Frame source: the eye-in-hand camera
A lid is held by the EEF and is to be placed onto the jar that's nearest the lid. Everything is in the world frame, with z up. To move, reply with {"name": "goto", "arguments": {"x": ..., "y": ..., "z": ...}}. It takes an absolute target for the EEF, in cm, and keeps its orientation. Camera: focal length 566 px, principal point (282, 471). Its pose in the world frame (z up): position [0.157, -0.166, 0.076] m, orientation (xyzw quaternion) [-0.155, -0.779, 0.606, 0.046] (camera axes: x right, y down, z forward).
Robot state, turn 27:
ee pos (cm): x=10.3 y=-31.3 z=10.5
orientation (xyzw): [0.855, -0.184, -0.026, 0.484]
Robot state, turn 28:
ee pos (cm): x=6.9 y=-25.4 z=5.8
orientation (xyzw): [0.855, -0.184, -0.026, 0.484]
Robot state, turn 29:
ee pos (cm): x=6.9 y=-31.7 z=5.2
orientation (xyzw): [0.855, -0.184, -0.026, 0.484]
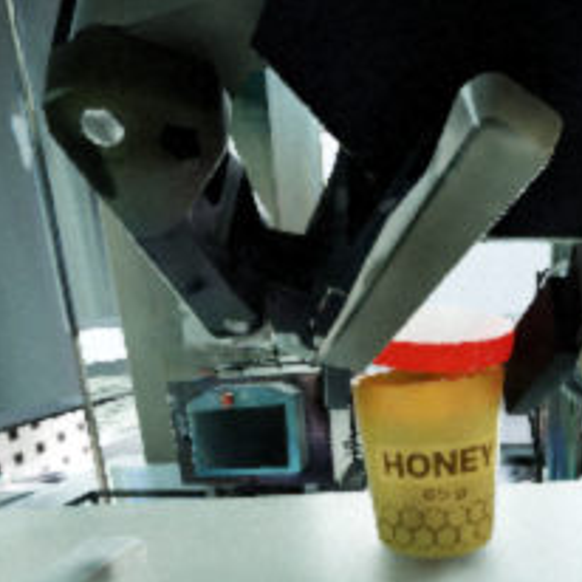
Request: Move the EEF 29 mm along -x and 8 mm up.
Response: {"name": "goto", "arguments": {"x": 4.0, "y": -31.7, "z": 6.0}}
